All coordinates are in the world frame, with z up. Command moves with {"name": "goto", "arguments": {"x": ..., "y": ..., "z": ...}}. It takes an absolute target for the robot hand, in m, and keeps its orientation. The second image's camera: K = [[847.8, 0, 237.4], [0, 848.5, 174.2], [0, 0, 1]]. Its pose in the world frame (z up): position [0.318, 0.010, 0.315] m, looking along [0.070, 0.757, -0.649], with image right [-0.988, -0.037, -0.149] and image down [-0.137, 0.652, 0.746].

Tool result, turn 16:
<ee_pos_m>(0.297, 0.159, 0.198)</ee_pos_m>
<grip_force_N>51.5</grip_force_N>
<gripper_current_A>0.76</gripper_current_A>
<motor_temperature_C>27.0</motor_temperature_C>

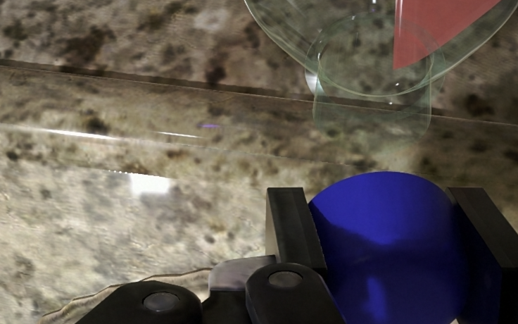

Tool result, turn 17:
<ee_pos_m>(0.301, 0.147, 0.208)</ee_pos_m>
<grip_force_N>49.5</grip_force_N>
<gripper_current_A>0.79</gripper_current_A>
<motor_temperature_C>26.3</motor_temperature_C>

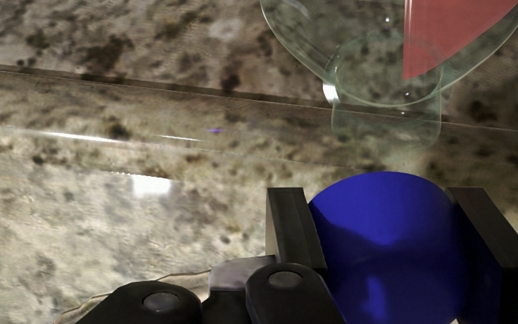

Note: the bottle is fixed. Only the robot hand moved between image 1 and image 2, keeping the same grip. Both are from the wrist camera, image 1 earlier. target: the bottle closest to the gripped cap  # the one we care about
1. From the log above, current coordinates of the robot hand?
(0.301, 0.147, 0.208)
